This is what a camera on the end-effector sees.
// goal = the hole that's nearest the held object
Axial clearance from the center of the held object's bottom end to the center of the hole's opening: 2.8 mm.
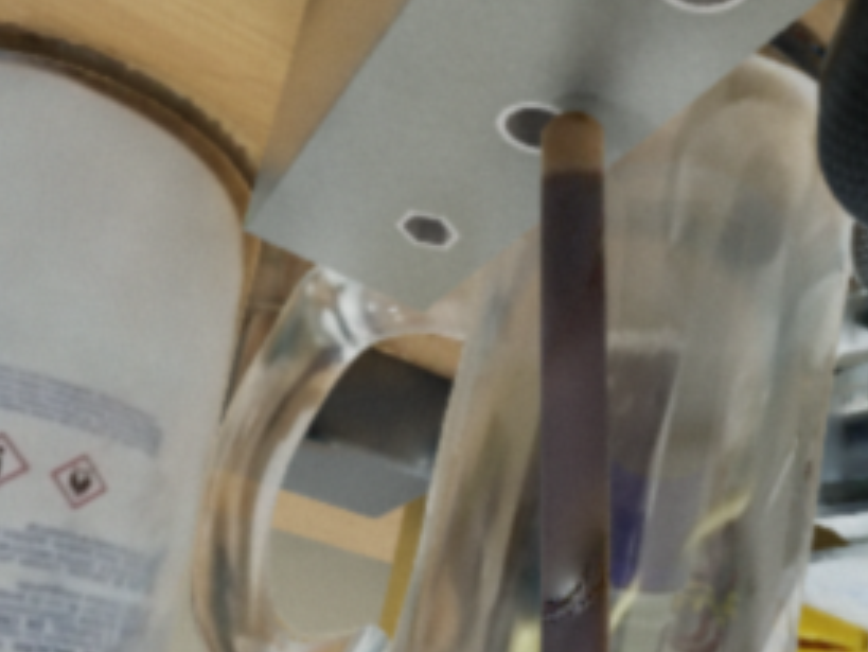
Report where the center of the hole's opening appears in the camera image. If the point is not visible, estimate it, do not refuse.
(538, 128)

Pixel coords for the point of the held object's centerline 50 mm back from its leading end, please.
(572, 500)

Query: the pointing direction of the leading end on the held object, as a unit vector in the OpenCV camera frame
[0.01, -0.97, 0.25]

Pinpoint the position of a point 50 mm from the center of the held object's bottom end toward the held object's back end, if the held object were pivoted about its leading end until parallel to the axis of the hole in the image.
(500, 492)

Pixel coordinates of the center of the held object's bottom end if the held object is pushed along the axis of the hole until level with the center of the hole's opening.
(576, 106)

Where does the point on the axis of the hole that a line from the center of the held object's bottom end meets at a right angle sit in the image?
(534, 146)

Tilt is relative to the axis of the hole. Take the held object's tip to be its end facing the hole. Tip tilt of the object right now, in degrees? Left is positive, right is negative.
+9°

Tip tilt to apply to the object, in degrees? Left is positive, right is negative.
-9°

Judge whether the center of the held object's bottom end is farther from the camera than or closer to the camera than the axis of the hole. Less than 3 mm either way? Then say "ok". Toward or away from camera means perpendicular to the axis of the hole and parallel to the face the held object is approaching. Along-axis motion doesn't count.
closer

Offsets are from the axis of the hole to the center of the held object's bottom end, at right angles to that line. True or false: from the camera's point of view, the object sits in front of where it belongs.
True

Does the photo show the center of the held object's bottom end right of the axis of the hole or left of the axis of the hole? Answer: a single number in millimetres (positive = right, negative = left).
4.3

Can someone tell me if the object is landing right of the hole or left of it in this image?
It's landing right of it.
